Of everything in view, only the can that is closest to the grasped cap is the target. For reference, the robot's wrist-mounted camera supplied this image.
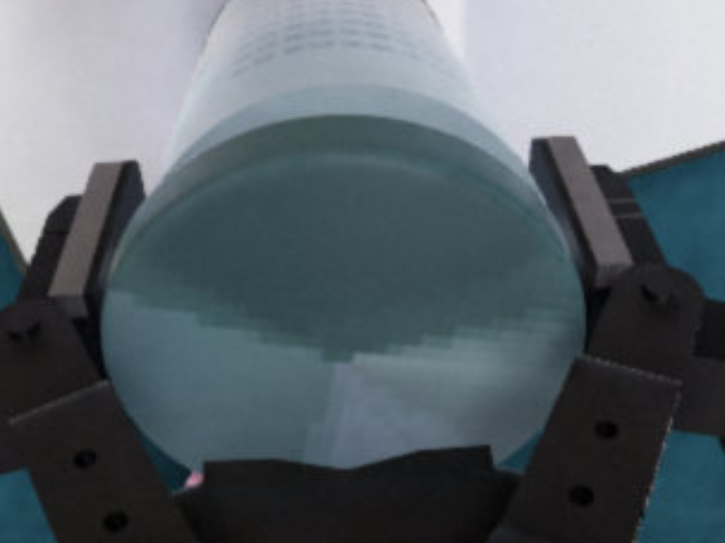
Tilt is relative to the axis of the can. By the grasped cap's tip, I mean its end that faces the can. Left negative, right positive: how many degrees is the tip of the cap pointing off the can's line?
2°
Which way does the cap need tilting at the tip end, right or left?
Left
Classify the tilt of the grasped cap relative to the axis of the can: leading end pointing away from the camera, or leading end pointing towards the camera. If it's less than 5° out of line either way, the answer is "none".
Towards
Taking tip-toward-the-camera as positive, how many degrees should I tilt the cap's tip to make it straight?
-11 degrees
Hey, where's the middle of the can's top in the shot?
(347, 291)
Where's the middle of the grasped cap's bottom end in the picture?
(342, 316)
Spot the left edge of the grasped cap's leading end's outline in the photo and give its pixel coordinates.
(116, 329)
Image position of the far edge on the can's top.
(361, 457)
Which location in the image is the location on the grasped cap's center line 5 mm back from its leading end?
(343, 340)
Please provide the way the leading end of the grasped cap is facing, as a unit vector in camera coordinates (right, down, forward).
[-0.06, -0.61, 0.79]
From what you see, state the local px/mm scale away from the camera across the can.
5.8
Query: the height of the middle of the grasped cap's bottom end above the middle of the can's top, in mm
8.0 mm
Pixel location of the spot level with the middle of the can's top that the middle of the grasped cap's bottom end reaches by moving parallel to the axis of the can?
(340, 288)
